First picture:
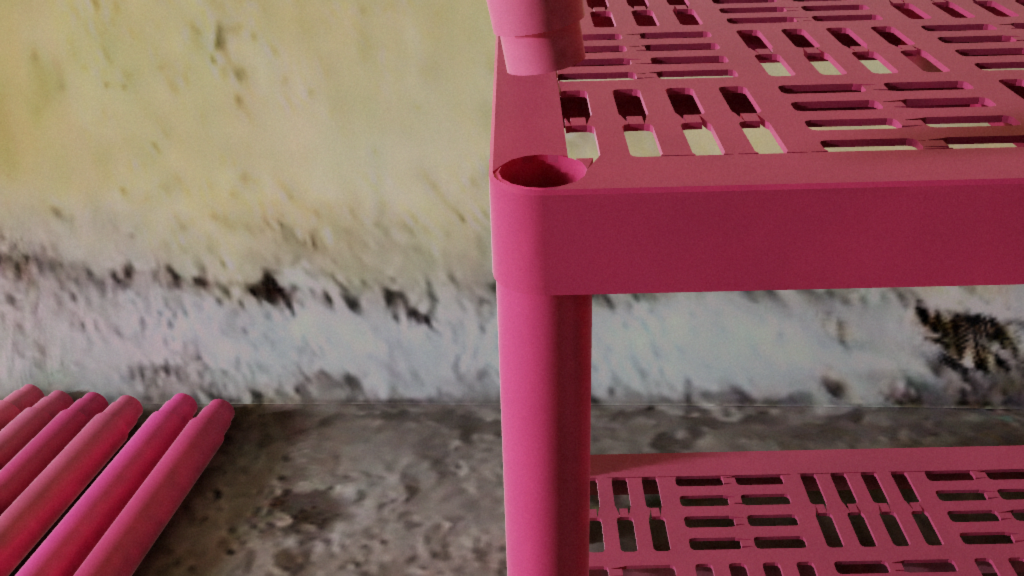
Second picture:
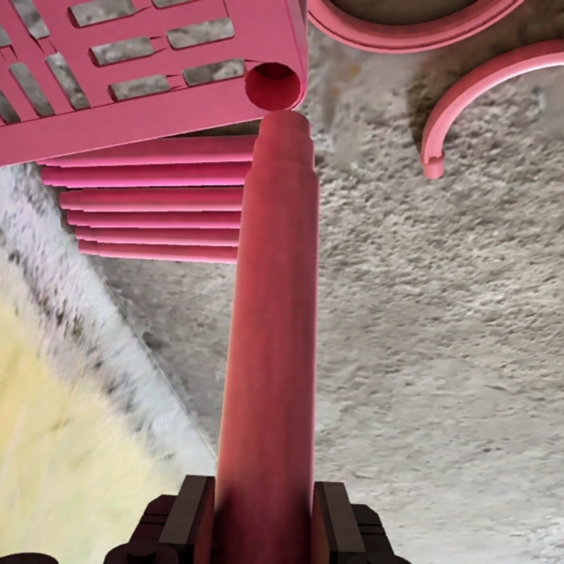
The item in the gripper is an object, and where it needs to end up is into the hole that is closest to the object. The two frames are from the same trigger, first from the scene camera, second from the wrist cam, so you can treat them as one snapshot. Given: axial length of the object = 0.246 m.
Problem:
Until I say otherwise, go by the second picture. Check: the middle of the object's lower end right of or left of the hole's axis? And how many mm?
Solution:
right, 5.8 mm
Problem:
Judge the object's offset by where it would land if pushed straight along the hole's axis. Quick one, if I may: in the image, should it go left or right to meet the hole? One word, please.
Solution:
left
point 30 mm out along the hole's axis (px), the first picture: [541, 49]
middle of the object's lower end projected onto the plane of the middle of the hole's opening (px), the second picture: [288, 81]
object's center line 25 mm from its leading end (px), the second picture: [282, 185]
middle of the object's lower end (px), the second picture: [285, 128]
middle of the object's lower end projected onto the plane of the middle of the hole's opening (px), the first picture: [547, 181]
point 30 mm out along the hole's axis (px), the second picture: [268, 136]
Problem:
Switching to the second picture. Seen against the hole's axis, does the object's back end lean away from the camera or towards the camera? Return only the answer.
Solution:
away
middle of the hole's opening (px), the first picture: [542, 171]
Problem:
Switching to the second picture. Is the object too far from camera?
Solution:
No
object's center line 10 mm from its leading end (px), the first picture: [538, 18]
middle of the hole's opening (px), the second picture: [272, 87]
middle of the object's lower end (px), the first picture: [546, 63]
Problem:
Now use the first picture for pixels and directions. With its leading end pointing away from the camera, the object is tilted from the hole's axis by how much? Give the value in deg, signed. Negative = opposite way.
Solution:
-2
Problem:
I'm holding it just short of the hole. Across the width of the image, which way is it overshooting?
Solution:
To the right.
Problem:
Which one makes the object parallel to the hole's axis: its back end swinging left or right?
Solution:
right
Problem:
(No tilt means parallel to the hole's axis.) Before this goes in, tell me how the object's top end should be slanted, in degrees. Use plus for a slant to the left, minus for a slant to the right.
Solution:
-10°
